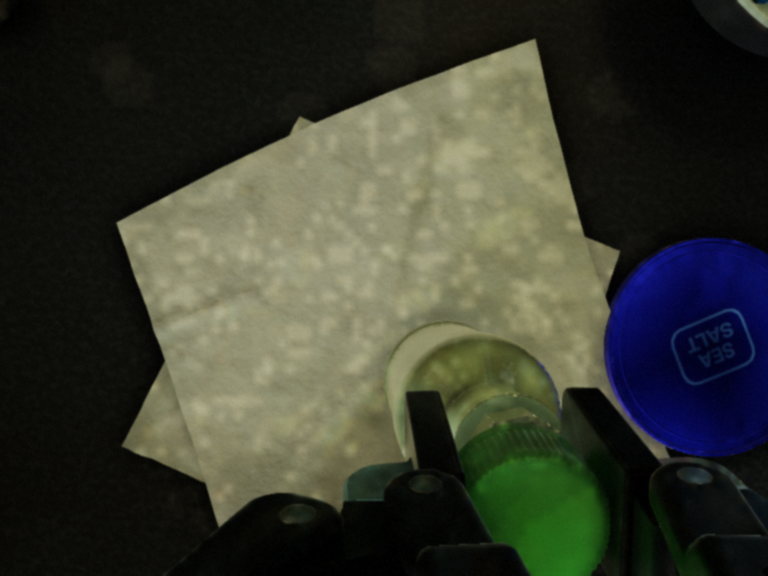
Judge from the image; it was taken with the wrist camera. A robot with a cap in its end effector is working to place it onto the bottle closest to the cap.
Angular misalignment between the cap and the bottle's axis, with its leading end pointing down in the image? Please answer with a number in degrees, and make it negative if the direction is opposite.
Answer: -9

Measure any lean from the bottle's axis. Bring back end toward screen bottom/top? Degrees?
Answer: Toward screen top, 9°
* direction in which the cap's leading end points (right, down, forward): [-0.04, -0.15, 0.99]
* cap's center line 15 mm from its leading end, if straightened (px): [534, 514]
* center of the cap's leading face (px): [516, 492]
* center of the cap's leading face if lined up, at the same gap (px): [550, 493]
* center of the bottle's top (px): [523, 466]

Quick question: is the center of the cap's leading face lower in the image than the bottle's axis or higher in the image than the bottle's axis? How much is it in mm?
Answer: 0 mm
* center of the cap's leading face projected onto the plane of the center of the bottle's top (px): [493, 465]
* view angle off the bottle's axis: 16°
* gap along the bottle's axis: 24 mm
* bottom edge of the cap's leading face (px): [513, 561]
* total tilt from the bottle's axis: 9°
